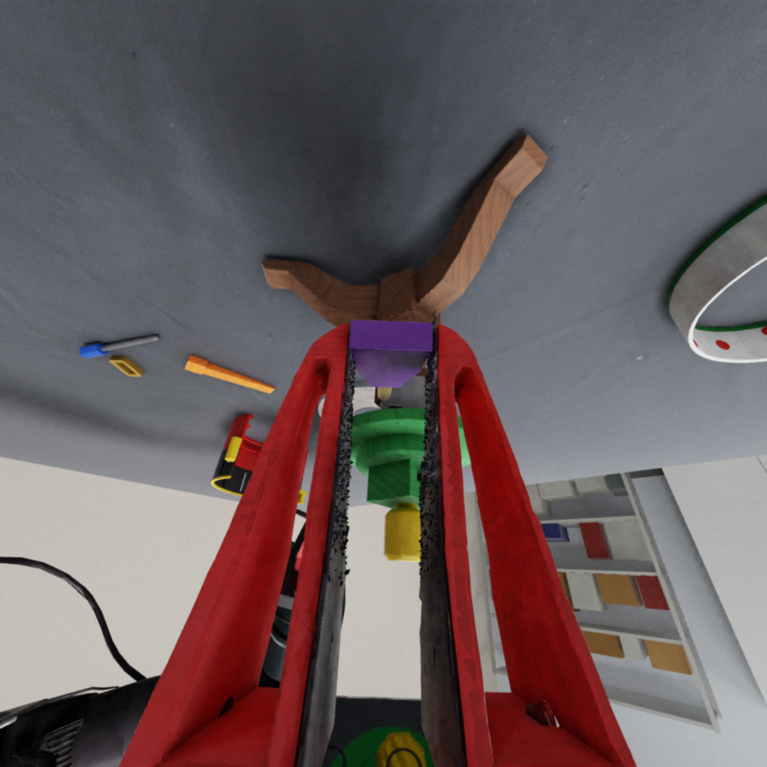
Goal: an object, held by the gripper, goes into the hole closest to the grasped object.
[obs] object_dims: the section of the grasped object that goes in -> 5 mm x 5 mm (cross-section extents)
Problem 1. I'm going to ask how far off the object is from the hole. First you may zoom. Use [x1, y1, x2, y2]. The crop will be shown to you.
[330, 330, 460, 460]
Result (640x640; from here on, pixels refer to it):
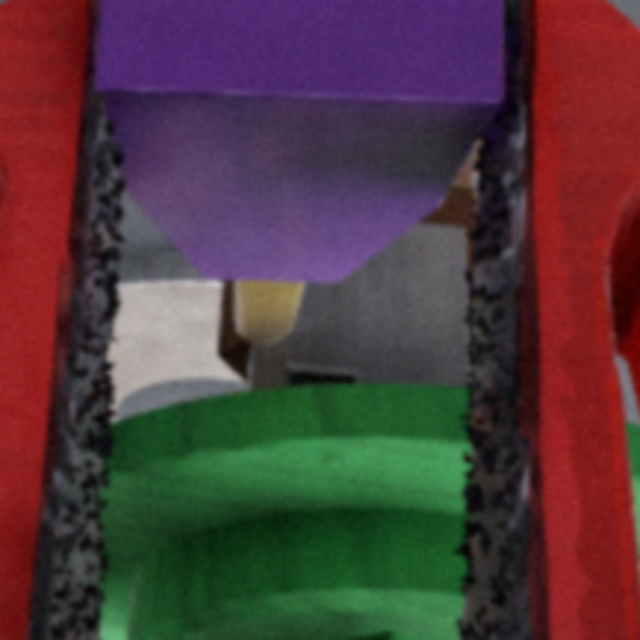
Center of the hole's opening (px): [322, 398]
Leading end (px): [263, 317]
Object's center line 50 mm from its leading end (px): [281, 177]
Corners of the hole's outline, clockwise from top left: [290, 367], [355, 372], [354, 431], [287, 426]
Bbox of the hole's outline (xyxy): [287, 367, 355, 431]
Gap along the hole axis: 4.4 mm
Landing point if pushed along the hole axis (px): [259, 341]
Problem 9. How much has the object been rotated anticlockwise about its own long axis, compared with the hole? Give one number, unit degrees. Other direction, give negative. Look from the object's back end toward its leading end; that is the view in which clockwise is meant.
+2
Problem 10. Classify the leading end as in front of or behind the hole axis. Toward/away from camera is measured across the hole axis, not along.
Behind
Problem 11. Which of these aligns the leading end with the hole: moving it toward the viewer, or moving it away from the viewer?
Toward
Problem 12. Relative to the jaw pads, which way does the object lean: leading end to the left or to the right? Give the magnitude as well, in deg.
0 deg
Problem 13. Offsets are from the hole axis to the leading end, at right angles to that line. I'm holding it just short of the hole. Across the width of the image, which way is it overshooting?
To the left.
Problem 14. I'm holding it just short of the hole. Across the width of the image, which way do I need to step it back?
To the right.
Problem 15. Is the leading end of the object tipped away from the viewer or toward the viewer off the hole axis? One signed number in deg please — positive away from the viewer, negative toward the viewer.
+21
